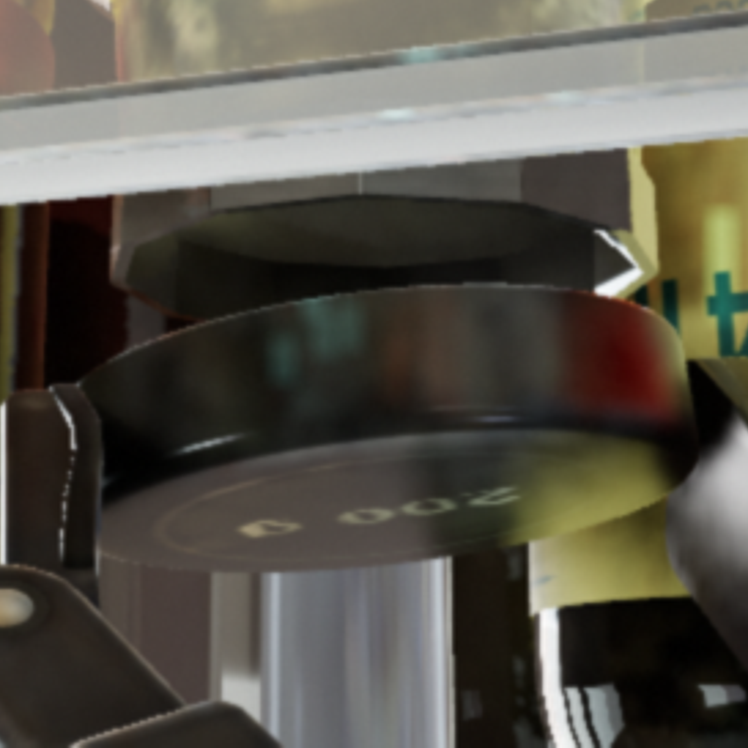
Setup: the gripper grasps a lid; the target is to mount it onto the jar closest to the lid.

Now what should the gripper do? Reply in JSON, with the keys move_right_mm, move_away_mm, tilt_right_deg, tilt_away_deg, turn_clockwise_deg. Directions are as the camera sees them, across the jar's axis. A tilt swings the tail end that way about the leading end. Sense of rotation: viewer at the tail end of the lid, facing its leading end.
{"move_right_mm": 1.2, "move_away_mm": -0.1, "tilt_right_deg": -8, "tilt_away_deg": 4, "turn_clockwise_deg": 0}
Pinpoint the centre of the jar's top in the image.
[374, 280]
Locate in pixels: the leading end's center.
[361, 390]
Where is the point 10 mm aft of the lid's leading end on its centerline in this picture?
[375, 491]
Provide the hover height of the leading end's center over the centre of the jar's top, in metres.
0.0109
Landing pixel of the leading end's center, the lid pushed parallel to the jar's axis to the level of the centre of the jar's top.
[362, 281]
